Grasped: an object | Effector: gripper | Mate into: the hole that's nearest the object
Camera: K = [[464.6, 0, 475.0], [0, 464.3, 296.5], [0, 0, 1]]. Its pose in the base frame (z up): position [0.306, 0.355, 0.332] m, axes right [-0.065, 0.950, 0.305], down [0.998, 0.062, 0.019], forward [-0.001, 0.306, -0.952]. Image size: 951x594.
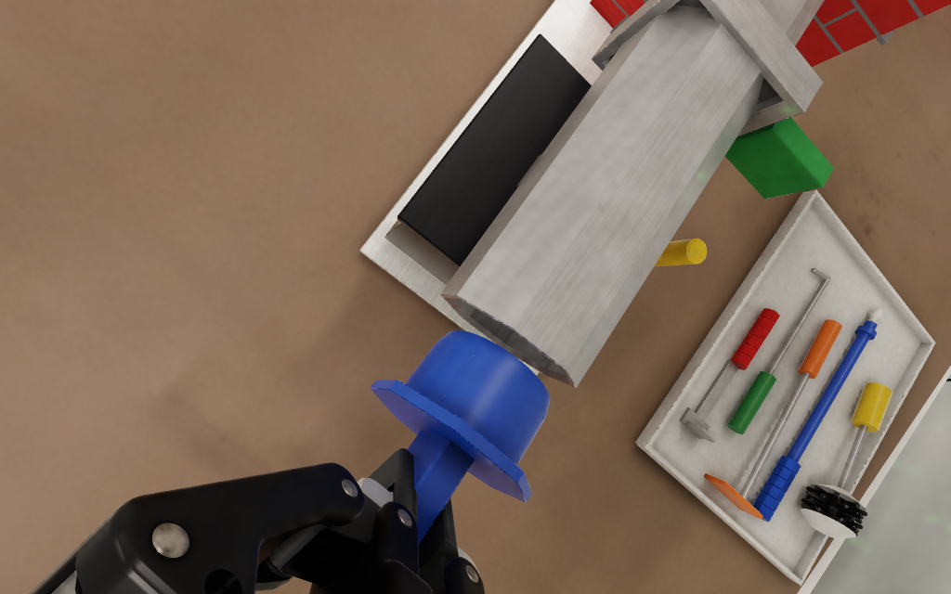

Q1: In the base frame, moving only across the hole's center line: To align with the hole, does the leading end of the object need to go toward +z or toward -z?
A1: -z
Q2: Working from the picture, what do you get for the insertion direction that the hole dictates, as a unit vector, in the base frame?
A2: [-0.84, 0.54, 0.00]
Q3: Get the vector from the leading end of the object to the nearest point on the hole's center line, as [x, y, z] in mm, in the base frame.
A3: [-1.6, -2.4, -1.5]
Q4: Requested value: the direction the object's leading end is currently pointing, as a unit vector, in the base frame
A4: [-0.76, 0.61, -0.23]
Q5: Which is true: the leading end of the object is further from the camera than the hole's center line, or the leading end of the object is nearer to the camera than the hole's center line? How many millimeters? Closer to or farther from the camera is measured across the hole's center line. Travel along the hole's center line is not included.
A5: Can't tell exactly from this view: probably between 7.0 mm nearer and 5.0 mm further. I'd look again from closer, or from another side.
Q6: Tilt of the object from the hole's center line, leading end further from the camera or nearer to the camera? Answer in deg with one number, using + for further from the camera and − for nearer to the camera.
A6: 14
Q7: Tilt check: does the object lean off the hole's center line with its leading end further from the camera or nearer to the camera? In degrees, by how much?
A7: Further, 14°
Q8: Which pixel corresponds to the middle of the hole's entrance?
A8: [506, 340]
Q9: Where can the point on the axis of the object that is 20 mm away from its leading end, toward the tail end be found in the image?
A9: [467, 413]
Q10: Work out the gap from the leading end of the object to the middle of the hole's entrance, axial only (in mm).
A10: 11.1 mm
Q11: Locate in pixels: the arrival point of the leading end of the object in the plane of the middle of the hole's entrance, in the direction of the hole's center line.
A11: [513, 345]
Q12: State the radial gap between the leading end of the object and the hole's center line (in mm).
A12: 3.3 mm
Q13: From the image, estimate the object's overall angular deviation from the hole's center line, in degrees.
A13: 14°
